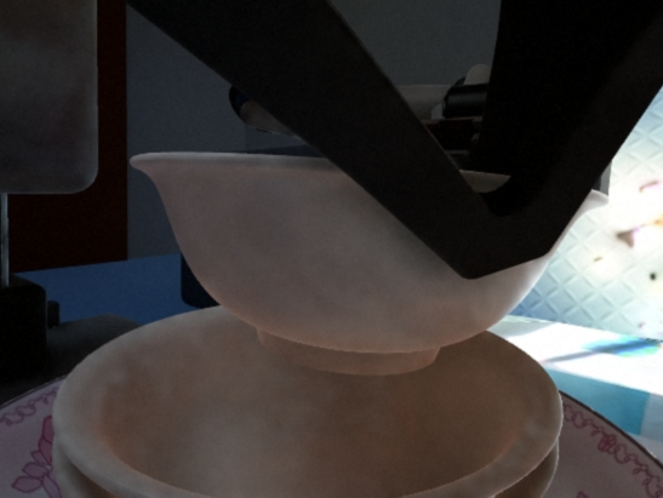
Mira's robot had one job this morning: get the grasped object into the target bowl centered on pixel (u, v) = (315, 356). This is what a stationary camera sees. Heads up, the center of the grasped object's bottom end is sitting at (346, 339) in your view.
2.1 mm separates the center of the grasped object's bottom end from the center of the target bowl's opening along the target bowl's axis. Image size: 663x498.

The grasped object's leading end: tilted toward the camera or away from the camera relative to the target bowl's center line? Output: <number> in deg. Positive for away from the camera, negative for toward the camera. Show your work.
If it were straight, the grasped object would be seen about 71° from end-on
It's seen about 73° from end-on
Its back end leans 73 - 71 = 2° away from the camera, so its leading end points toward the camera
Answer: -2
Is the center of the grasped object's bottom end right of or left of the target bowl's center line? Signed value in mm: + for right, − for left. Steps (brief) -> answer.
Leading end at (346, 339), target bowl at (315, 356)
Gap along the axis ≈ 2.1 mm
Pushed straight in, it lands at (346, 347)
Its miss has a component of 31.5 px right
Scale that way ≈ 3.74 px/mm
Offset = 31.5 / 3.74 = 8.4 mm
Answer: +8.4
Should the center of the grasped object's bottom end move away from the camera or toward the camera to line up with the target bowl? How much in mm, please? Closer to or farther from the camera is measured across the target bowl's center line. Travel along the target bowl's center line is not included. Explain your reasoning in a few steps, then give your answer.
Leading end at (346, 339), target bowl at (315, 356)
Gap along the axis ≈ 2.1 mm
Pushed straight in, it lands at (346, 347)
Its miss has a component of 9.1 px away from the camera
Scale that way ≈ 1.37 px/mm
Offset = 9.1 / 1.37 = 6.6 mm
Answer: Toward, 6.6 mm
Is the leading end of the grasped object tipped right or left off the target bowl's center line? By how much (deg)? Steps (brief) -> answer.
Leading end at (346, 339)
30 mm back along its center line: (356, 231)
If it were straight, that would be at (348, 231)
The difference has a component of 8.4 px right
At about 3.65 px/mm, that's 8.4 / 3.65 = 2.3 mm
Its back end leans asin(2.3 / 30) = 4° that way, so its leading end points left
Answer: Left, 4 degrees
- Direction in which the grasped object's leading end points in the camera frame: [-0.09, 1.00, 0.01]
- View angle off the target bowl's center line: 69 degrees
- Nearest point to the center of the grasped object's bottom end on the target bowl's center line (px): (315, 348)
